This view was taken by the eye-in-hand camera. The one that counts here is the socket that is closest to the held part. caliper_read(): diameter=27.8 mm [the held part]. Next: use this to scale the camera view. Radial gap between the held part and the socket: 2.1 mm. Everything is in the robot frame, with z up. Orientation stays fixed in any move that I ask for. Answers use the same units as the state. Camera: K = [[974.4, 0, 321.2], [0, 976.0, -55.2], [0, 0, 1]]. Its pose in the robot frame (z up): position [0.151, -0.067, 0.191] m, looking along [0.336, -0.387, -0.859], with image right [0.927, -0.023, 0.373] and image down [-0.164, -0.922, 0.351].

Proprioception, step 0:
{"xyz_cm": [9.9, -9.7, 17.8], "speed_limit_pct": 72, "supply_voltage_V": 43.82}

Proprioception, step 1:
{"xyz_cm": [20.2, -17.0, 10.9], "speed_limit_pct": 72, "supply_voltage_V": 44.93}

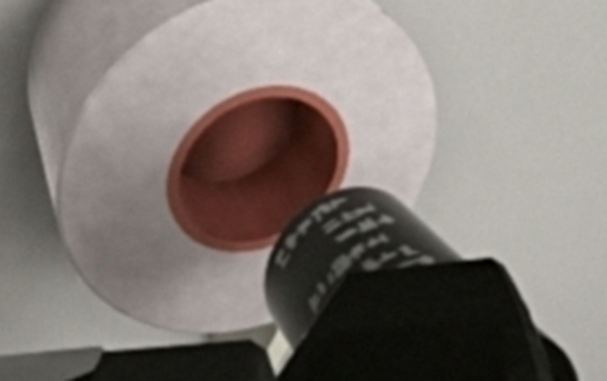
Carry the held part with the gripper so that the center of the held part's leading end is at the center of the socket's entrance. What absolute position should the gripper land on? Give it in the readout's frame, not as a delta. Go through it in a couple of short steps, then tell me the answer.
Now at [20.2, -17.0, 10.9]
Move by [-0.3, -0.2, -3.2]
x: 20.2 - 0.3 = 19.9
y: -17.0 - 0.2 = -17.2
z: 10.9 - 3.2 = 7.7
Final answer: [19.9, -17.2, 7.7]
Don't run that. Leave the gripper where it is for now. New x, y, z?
[20.2, -17.0, 10.9]
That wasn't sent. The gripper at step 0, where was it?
[9.9, -9.7, 17.8]
